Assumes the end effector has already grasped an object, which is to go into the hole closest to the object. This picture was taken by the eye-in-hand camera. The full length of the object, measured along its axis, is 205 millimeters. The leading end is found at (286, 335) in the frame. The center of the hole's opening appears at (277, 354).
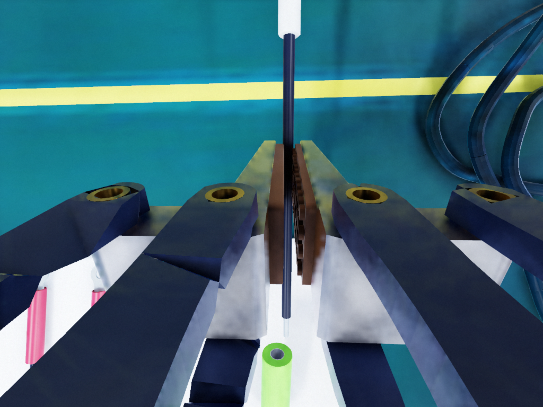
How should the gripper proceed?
Shift the object 3.5 mm to the left and 2.0 mm toward the viewer. Then push it straight in.
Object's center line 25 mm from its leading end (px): (286, 284)
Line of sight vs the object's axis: 50 deg
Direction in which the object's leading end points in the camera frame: [0.00, 0.98, 0.22]
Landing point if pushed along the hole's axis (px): (285, 351)
